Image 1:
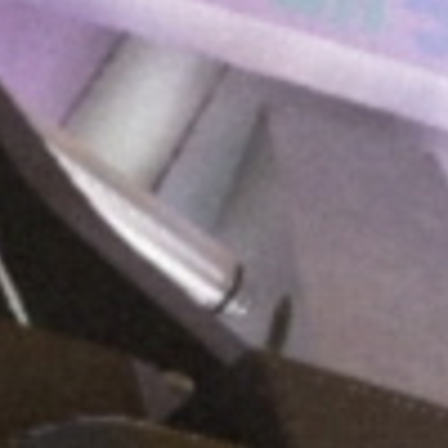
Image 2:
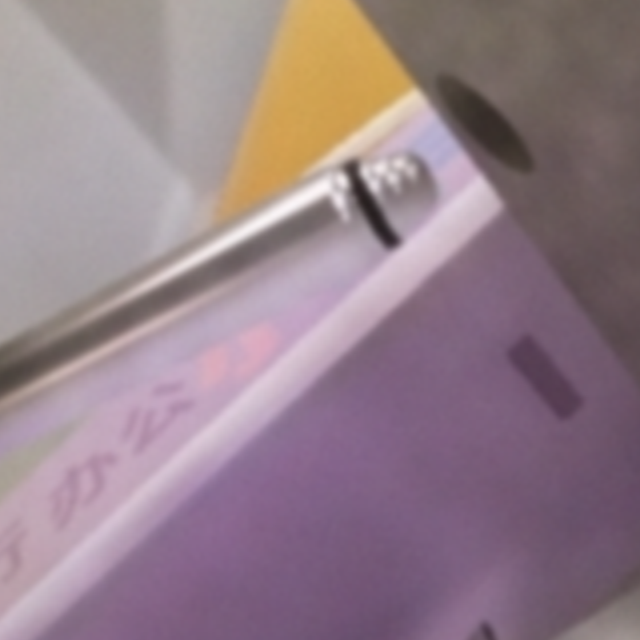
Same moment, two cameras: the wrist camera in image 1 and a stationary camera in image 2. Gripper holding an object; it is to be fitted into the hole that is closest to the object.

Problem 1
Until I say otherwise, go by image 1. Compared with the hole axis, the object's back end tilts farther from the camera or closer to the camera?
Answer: Closer

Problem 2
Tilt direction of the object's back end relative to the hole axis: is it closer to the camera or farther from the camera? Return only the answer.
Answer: Closer

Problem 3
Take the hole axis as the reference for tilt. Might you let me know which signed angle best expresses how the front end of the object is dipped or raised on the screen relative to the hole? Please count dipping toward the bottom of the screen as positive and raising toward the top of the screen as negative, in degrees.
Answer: +15°

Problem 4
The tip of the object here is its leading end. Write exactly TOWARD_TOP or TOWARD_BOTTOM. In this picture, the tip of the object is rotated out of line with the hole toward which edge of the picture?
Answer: TOWARD_BOTTOM
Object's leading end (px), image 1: (247, 306)
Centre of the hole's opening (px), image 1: (277, 332)
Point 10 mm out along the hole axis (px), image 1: (212, 311)
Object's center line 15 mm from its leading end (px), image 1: (168, 250)
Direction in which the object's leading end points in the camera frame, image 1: [0.76, 0.60, 0.23]
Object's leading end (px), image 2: (430, 172)
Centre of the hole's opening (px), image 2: (483, 124)
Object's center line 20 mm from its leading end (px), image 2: (223, 283)
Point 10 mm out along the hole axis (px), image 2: (390, 209)
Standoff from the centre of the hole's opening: 5.3 mm
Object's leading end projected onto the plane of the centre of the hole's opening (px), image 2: (478, 128)
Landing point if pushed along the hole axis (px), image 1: (281, 317)

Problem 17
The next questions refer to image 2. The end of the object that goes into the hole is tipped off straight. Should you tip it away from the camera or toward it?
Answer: away

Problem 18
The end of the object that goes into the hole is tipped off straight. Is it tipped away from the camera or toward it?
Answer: toward
